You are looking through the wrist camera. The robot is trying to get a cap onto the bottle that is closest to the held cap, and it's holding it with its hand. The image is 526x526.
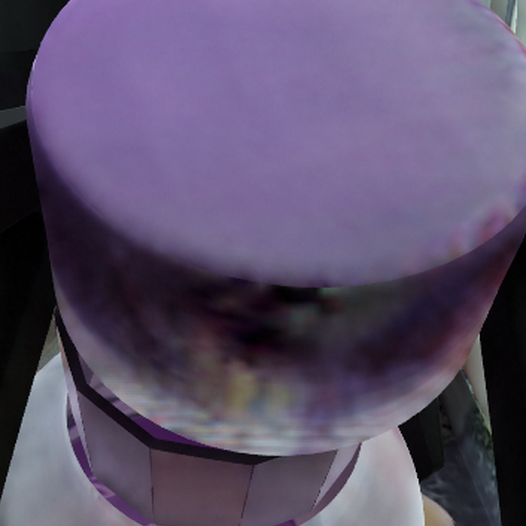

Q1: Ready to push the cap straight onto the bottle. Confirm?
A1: Not yet. Swing the cap's top 7° to the far side, pivoting on its leading end. Shift the cap 4.2 mm left. Then slide it straight on.

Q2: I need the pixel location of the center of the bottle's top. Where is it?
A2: (228, 311)

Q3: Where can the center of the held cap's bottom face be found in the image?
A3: (273, 250)

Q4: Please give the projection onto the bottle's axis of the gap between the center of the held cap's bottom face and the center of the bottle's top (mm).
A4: 12.3 mm

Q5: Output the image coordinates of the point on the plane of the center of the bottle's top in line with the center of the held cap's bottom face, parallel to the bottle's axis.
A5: (262, 316)
